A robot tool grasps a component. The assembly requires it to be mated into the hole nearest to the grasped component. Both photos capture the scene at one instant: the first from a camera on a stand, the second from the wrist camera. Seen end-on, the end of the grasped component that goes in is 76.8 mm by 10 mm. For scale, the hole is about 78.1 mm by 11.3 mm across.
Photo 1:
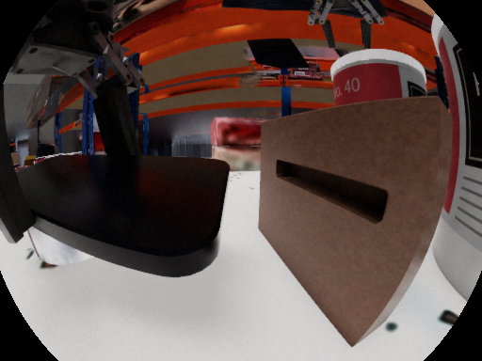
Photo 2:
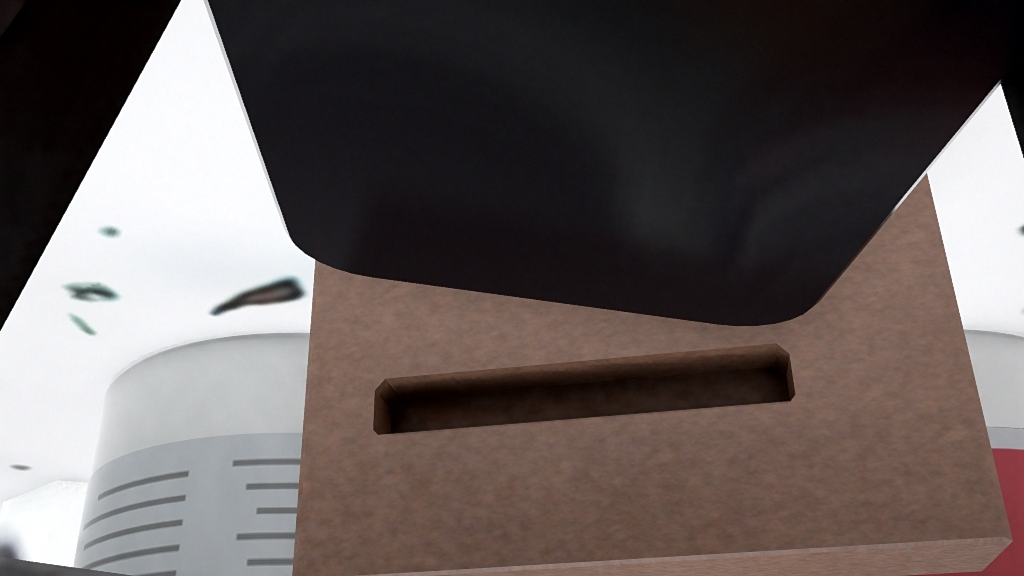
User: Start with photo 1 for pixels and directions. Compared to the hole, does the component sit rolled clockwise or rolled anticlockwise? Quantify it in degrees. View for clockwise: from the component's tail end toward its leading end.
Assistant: 9° clockwise

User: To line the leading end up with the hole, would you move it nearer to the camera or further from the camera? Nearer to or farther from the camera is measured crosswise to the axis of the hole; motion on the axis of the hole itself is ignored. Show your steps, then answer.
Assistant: Photo 1: leading end at [226, 195], hole at [312, 180]
Photo 2: leading end at [545, 275], hole at [576, 389]
Let g be the gap along the axis, d the offset away from photo 1's camera, and s the offset downward in photo 1
s ≈ 3.7 mm
In photo 1 it looks 32.2 mm out along the axis: 0.8 g + 0.6 d - 0.02 s = 32.2
In photo 2 it looks 1.7 mm across the axis (right is positive): 1.0 d = 1.7
Solving: g = 39.1 mm, d = 1.7 mm
Answer: nearer

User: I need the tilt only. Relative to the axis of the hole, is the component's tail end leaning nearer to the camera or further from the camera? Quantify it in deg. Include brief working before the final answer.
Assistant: If it were straight, the component would be seen about 81° from end-on
It's seen about 92° from end-on
Its tail end leans 92 - 81 = 11° further from the camera, so its leading end points nearer to the camera
Answer: 11° further

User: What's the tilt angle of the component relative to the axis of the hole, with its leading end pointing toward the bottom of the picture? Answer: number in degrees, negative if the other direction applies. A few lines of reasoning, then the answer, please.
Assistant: Leading end at [226, 195]
50 mm back along its center line: [117, 185]
If it were straight, that would be at [105, 201]
The difference has a component of 15.4 px toward the top of the picture
At about 2.35 px/mm, that's 15.4 / 2.35 = 6.6 mm
Its tail end leans asin(6.6 / 50) = 8° that way, so its leading end points toward the bottom of the picture
Answer: 8
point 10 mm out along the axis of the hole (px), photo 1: [294, 182]
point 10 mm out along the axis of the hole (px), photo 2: [569, 369]
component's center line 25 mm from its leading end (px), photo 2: [560, 200]
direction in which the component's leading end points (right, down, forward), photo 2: [-0.05, 0.39, 0.92]
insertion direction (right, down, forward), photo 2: [0.19, 0.44, 0.88]
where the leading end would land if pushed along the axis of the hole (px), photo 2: [578, 369]
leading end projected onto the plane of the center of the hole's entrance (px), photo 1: [310, 189]

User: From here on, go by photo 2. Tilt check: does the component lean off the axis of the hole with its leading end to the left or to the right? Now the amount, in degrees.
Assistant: 12° left

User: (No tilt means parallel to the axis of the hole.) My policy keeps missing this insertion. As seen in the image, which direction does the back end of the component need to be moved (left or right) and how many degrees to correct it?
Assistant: Left, 12 degrees
